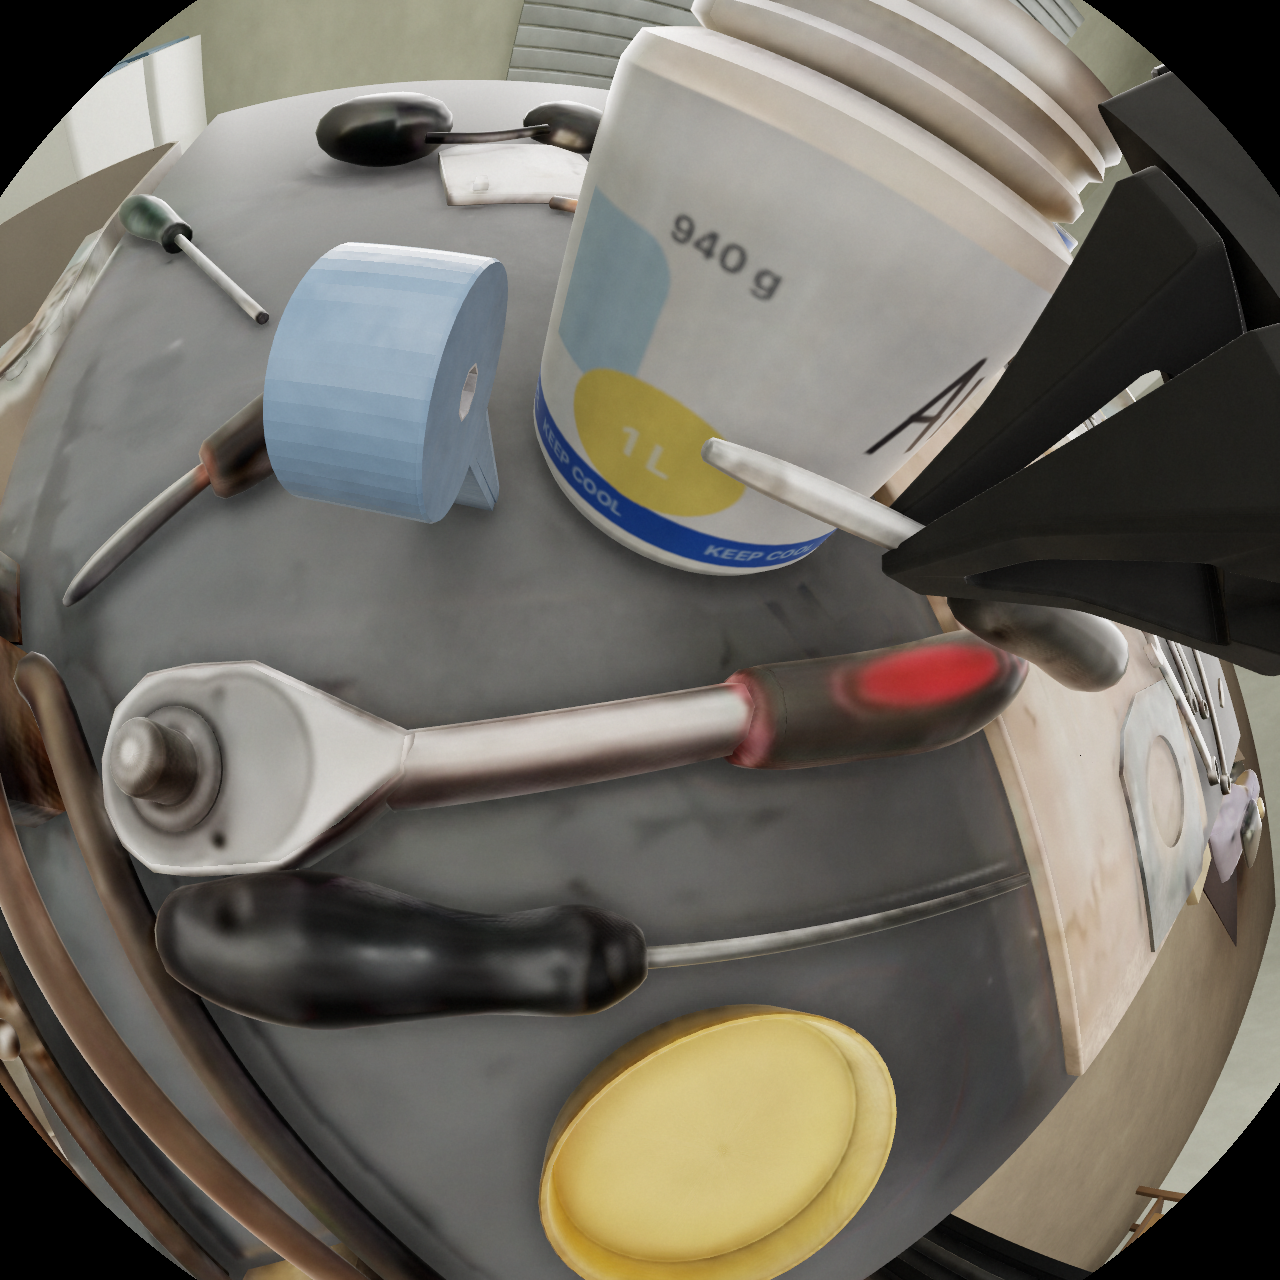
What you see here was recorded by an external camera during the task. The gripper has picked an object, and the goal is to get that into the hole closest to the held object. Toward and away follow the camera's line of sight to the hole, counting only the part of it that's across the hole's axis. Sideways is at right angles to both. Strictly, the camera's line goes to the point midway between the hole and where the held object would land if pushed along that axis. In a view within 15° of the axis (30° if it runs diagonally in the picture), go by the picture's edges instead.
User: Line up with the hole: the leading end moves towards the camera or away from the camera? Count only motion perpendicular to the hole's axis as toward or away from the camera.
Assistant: Away
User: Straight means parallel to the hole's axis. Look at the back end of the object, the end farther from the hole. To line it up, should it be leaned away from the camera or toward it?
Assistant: Toward it
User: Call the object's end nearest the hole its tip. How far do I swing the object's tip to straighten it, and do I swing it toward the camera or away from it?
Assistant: 8°, away from the camera
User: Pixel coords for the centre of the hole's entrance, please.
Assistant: (468,392)
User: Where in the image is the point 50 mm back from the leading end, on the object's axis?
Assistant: (928,554)
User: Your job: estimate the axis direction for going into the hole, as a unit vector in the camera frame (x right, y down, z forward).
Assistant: [-0.96, -0.21, -0.21]
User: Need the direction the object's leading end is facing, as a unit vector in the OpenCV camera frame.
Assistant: [-0.91, -0.22, -0.36]
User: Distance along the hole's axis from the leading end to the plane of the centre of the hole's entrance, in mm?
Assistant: 34.6 mm
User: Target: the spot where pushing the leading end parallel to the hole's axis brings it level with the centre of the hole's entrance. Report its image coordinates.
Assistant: (466,388)
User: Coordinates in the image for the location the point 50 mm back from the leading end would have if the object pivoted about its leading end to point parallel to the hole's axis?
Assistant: (960,546)
